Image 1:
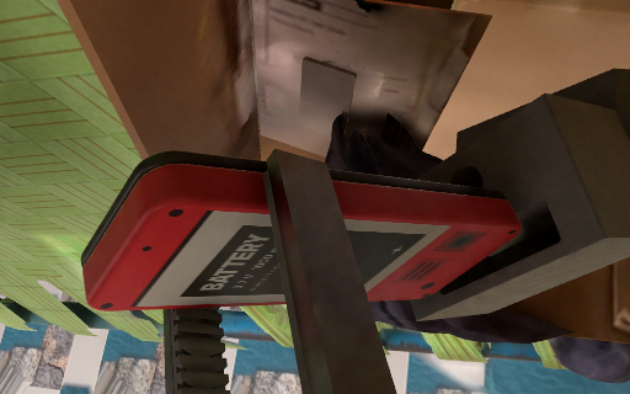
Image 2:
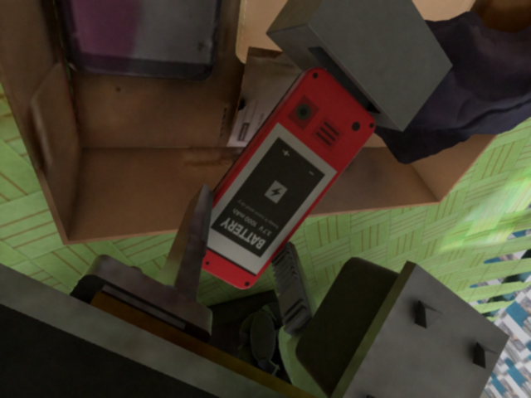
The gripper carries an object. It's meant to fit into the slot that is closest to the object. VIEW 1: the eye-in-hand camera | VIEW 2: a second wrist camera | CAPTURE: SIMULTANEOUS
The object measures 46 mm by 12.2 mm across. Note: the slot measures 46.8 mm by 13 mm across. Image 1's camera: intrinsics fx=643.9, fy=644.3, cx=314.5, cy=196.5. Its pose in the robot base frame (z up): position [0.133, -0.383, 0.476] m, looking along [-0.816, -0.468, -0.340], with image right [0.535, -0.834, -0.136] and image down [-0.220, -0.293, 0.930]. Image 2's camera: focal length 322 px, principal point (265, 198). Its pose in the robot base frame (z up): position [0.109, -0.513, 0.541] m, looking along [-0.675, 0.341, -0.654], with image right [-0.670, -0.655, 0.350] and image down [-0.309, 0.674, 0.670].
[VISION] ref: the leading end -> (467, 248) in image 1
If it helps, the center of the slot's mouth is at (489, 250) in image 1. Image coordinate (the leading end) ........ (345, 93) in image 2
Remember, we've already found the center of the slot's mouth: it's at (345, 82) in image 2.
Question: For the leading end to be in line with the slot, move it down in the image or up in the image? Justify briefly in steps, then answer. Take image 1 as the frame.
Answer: Leading end at (467, 248), slot at (489, 250)
Gap along the axis ≈ 2.6 mm
Pushed straight in, it lands at (473, 248)
Its miss has a component of 2.6 px up in the image
Scale that way ≈ 3.28 px/mm
Offset = 2.6 / 3.28 = 0.8 mm
Answer: Down
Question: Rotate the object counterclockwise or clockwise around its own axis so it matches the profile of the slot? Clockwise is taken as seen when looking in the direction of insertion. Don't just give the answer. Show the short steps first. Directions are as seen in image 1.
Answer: Across its leading end, its midline runs from (459, 231) to (476, 266)
Matched to the slot, that would run from (461, 230) to (473, 267)
So it's rolled about 8° counterclockwise
Answer: Clockwise
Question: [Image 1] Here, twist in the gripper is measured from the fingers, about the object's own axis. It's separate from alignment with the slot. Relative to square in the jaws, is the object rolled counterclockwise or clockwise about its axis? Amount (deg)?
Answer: Clockwise, 3°
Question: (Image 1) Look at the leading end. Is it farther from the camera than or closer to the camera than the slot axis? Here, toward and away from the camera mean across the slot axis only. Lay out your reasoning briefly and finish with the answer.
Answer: Image 1: leading end at (467, 248), slot at (489, 250)
Image 2: leading end at (345, 93), slot at (345, 82)
Let g be the gap along the axis, d the offset away from image 1's camera, and s the offset downward in image 1
s ≈ -0.8 mm
In image 1 it looks 6.4 mm out along the axis: 0.6 g + 0.8 d = 6.4
In image 2 it looks 4.2 mm out along the axis: 0.95 g + 0.25 d - 0.2 s = 4.2
Solving: g = 2.7 mm, d = 6.0 mm
Answer: Farther
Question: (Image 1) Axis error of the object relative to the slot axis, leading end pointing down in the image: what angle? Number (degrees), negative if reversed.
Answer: +2
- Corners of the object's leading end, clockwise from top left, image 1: (418, 263), (507, 195), (525, 231), (432, 296)
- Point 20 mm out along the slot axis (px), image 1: (445, 251)
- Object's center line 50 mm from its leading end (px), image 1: (343, 244)
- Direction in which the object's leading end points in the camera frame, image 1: [0.79, 0.07, 0.61]
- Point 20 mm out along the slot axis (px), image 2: (320, 117)
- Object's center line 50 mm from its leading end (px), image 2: (282, 175)
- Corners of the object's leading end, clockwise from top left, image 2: (311, 66), (321, 64), (378, 120), (365, 118)
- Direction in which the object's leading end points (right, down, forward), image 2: [0.60, -0.79, -0.10]
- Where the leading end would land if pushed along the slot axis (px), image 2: (348, 89)
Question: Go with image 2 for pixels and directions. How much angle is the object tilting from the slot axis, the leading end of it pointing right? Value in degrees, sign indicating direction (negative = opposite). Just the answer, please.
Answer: +1
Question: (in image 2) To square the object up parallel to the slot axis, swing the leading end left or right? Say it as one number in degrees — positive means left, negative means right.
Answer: +1
